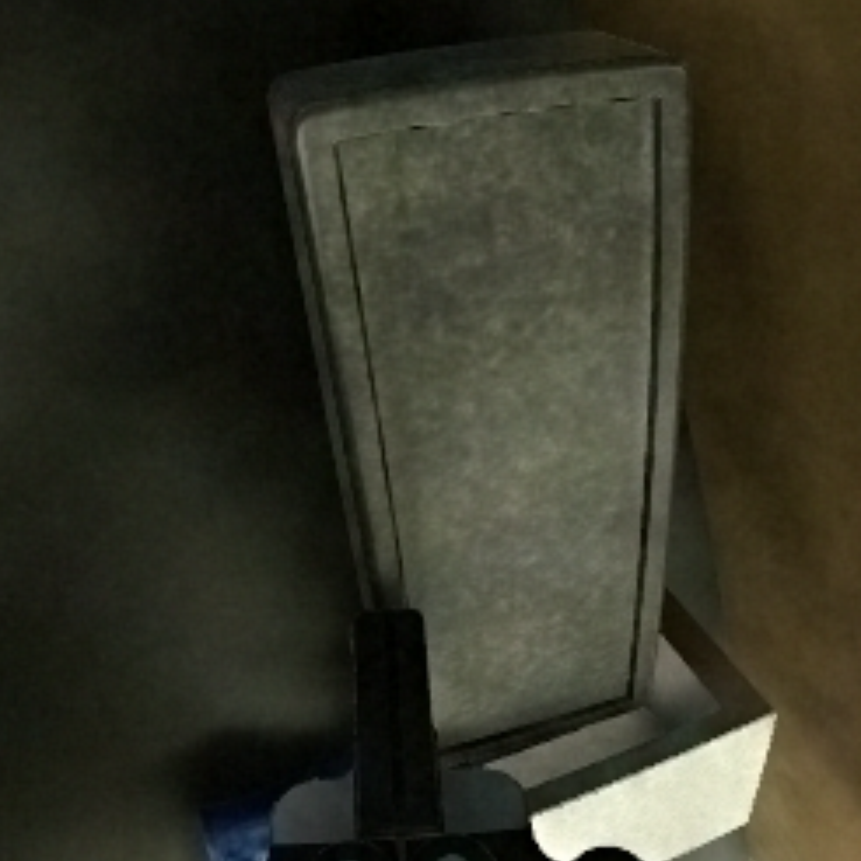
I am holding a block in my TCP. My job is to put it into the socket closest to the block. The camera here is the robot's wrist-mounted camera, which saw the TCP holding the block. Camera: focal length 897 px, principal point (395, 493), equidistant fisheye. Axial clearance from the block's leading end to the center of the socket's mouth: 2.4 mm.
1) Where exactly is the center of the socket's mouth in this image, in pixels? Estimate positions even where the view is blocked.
(580, 706)

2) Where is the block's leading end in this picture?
(512, 695)

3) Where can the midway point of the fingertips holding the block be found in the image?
(388, 639)

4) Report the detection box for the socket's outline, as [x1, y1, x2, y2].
[438, 624, 722, 802]

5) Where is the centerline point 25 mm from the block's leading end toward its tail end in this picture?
(508, 614)

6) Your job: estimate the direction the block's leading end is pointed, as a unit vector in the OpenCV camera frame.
[0.12, 0.79, 0.61]

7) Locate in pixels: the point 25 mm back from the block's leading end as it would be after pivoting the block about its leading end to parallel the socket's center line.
(507, 609)

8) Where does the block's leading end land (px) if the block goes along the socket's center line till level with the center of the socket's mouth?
(512, 702)

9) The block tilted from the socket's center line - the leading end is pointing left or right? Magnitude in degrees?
0.4 degrees left

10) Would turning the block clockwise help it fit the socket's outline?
No.

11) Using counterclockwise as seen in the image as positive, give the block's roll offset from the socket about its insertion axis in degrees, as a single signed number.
-5.4

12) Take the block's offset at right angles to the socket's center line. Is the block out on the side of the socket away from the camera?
Yes

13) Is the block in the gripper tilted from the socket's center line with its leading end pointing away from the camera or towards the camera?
away
